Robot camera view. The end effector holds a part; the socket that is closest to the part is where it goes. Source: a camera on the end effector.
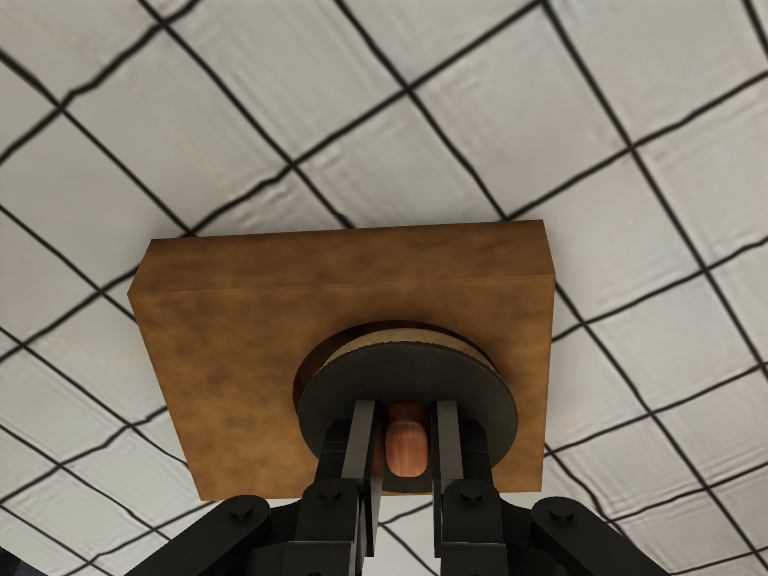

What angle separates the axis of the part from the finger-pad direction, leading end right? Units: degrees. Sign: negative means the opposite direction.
0
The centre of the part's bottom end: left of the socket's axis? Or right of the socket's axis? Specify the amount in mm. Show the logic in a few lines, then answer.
Leading end at (408, 396), socket at (398, 400)
Gap along the axis ≈ 3.1 mm
Pushed straight in, it lands at (408, 388)
Its miss has a component of 10.3 px right
Scale that way ≈ 3.46 px/mm
Offset = 10.3 / 3.46 = 3.0 mm
=> right, 3.0 mm
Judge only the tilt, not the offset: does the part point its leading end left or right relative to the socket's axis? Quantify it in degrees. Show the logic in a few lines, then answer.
Leading end at (408, 396)
20 mm back along its center line: (406, 451)
If it were straight, that would be at (408, 450)
The difference has a component of 1.4 px left
At about 3.79 px/mm, that's 1.4 / 3.79 = 0.4 mm
Its tail end leans asin(0.4 / 20) = 1° that way, so its leading end points right
=> right, 1 deg
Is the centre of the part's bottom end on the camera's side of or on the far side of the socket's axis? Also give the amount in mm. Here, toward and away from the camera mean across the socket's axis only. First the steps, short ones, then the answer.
Leading end at (408, 396), socket at (398, 400)
Gap along the axis ≈ 3.1 mm
Pushed straight in, it lands at (408, 388)
Its miss has a component of 12.5 px towards the camera
Scale that way ≈ 2.43 px/mm
Offset = 12.5 / 2.43 = 5.1 mm
=> camera's side, 5.1 mm
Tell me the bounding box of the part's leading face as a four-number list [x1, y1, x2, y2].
[315, 325, 502, 456]
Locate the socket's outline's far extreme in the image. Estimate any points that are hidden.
(397, 468)
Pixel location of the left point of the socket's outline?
(292, 398)
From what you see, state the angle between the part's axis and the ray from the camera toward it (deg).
46 deg
